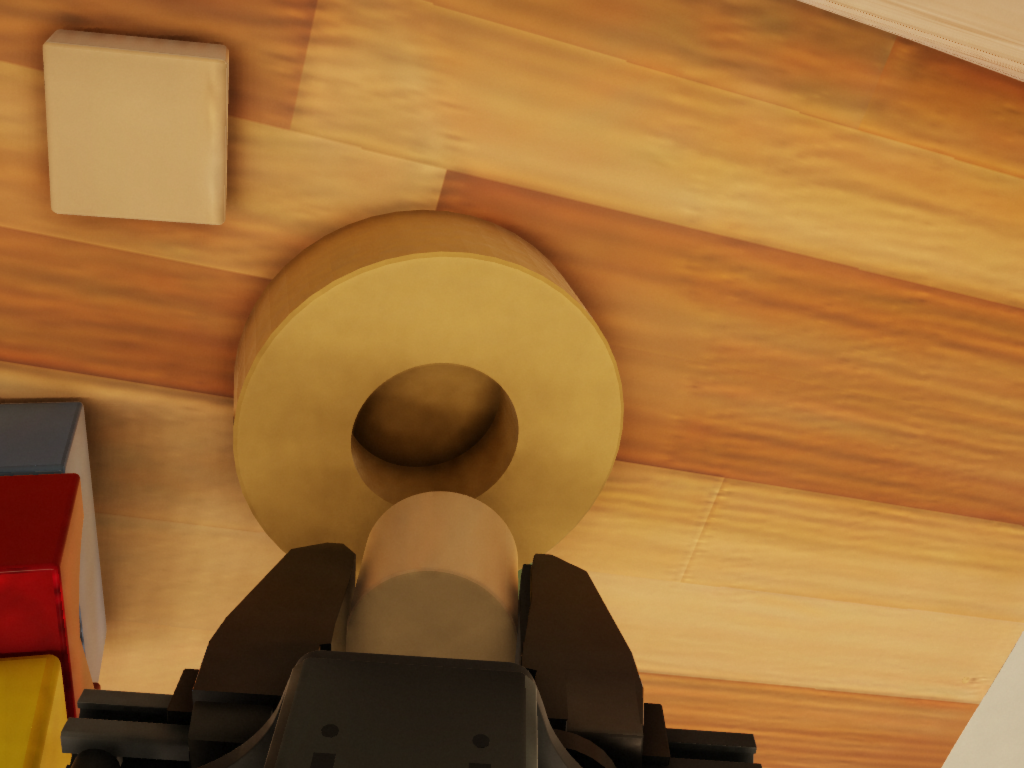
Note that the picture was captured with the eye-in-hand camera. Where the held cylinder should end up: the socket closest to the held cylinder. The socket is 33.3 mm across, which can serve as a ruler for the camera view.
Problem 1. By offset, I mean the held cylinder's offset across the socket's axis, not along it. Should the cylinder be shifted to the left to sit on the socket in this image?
No
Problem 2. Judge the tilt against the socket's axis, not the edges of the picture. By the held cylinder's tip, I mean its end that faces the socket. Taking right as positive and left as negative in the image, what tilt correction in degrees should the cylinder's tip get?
-11°
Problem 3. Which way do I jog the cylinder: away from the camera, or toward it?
toward
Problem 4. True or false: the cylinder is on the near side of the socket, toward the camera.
False
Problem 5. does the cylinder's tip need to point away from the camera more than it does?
no
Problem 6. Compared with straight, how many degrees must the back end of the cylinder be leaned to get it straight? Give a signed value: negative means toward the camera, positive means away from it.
+9°
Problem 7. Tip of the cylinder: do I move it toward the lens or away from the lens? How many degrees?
Toward the lens, 9°
